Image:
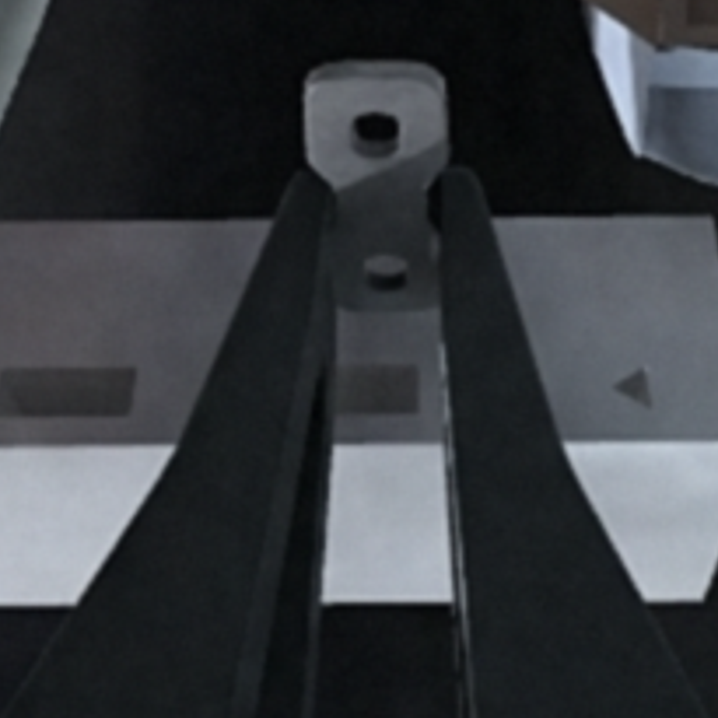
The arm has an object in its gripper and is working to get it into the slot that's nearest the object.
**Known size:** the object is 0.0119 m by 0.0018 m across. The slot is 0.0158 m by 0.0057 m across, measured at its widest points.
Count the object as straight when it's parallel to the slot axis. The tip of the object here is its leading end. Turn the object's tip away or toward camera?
toward

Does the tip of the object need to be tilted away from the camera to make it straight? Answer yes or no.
no

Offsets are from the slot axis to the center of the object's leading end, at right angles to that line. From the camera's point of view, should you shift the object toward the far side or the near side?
The far side

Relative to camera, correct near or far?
Far

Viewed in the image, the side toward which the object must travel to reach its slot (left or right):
Left

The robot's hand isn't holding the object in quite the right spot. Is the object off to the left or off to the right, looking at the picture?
It's off to the right.
